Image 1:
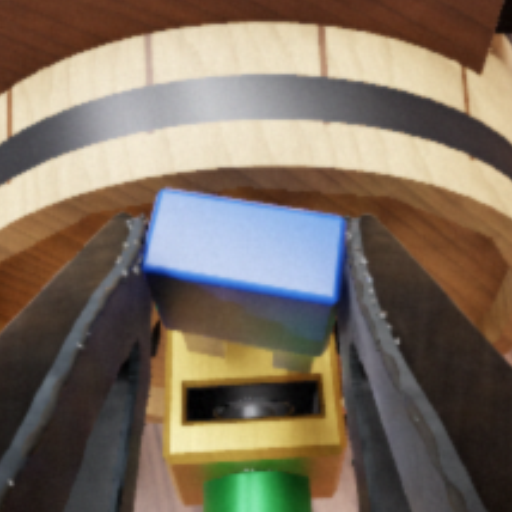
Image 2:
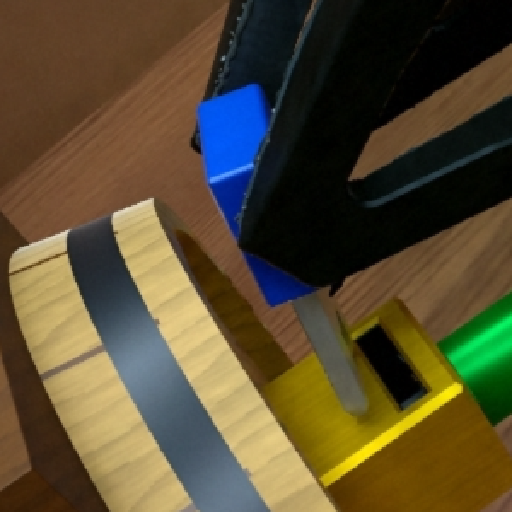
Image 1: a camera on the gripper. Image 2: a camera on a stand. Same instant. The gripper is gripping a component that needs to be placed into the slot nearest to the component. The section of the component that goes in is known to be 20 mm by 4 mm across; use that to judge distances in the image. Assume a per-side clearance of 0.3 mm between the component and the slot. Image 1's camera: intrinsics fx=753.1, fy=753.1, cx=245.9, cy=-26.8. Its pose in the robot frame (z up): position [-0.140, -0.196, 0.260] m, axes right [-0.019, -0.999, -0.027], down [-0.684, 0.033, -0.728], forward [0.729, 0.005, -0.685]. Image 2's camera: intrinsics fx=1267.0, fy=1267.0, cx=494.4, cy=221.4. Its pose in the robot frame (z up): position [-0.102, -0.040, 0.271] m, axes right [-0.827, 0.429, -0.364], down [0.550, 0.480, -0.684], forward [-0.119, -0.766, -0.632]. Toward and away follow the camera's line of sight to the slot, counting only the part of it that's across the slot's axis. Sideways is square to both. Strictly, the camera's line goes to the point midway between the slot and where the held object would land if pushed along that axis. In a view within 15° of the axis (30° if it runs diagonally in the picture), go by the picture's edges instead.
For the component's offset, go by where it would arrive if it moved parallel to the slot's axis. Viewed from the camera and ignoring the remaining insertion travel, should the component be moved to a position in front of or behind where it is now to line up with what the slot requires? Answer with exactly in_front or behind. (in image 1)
in_front
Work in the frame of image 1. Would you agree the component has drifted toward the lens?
No
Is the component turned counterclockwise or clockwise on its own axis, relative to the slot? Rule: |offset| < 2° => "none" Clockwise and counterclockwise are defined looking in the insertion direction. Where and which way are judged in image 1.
Clockwise
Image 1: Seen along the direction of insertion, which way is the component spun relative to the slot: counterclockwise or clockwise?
It's spun clockwise.
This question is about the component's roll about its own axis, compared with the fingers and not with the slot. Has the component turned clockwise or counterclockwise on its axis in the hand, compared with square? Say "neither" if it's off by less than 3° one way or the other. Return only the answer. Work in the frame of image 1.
Clockwise
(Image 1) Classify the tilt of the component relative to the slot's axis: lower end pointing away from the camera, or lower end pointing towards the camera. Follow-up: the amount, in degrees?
Away, 8°
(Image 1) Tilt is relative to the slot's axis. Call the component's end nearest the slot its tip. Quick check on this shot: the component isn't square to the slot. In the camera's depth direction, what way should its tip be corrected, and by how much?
Toward the camera, 8°
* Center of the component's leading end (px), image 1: (250, 353)
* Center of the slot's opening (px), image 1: (252, 399)
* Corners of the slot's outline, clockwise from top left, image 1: (185, 384), (318, 376), (322, 414), (184, 422)
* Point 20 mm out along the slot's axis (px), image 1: (249, 349)
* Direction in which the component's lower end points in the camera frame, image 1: [0.02, 0.63, 0.77]
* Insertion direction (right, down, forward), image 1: [0.03, 0.73, 0.68]
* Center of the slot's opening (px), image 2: (388, 362)
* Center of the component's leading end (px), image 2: (352, 378)
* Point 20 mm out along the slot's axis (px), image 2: (333, 282)
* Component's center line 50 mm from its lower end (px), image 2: (235, 133)
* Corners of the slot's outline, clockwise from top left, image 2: (350, 337), (377, 318), (428, 390), (399, 410)
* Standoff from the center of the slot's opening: 1.5 mm
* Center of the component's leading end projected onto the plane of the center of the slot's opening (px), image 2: (356, 384)
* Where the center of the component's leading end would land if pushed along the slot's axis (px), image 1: (251, 357)
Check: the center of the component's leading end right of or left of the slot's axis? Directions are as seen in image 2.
Left
